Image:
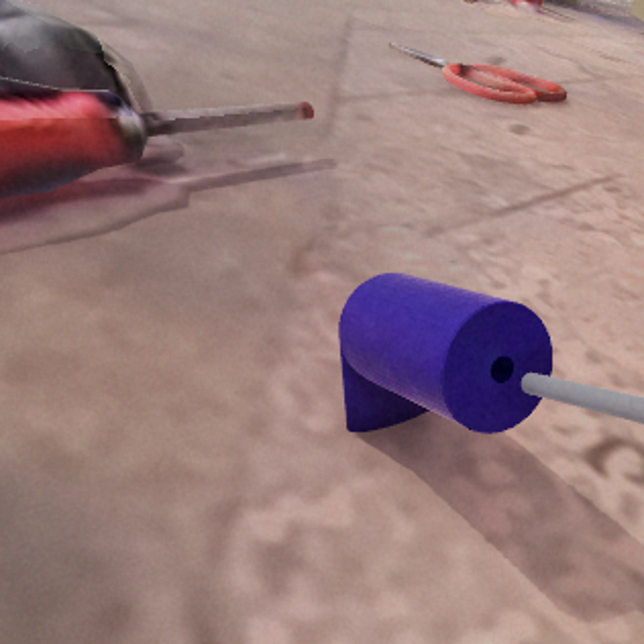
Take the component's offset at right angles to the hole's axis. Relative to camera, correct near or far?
Near
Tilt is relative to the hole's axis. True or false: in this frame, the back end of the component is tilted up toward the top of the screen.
True
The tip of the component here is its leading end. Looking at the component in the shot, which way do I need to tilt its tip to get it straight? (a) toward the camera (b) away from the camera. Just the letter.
a
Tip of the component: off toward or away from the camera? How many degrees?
Away, 6°
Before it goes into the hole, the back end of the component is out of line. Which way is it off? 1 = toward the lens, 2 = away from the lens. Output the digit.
1
